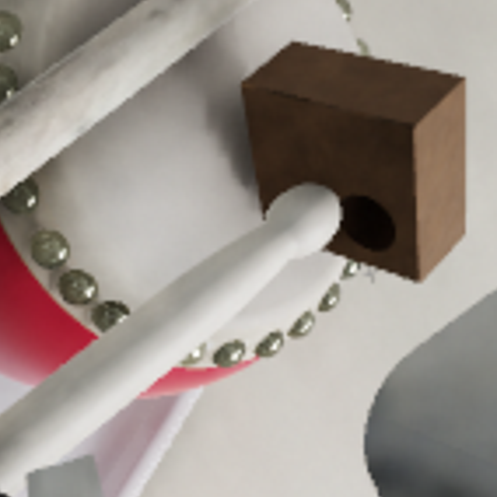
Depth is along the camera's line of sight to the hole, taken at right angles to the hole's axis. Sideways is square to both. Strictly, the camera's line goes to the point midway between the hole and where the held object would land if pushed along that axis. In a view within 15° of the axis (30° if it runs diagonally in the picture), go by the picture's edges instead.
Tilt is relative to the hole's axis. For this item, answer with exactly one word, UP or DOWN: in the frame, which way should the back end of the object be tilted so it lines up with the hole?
DOWN

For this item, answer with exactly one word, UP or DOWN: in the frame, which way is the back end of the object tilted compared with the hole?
UP

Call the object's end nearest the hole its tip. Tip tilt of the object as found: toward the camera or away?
As found, the tip is tilted 6° toward the camera.

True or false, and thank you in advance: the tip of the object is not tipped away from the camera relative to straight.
True

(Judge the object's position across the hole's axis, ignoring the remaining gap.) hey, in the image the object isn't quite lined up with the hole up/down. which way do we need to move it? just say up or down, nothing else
down

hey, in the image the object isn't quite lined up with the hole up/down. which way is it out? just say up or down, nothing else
up
